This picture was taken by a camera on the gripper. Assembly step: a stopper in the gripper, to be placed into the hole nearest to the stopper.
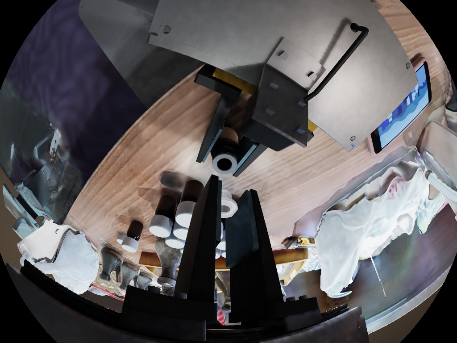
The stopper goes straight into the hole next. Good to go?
No. Move the stopper 6.0 mm nearer to the camera. Then slide it straight in.
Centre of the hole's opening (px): (224, 164)
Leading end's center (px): (223, 195)
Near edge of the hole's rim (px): (224, 158)
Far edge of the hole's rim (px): (224, 170)
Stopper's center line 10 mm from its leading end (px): (223, 206)
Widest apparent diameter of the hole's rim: 15 px
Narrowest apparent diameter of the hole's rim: 12 px
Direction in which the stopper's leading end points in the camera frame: [-0.01, -0.61, 0.79]
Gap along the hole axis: 25.8 mm
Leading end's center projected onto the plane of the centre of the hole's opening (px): (224, 171)
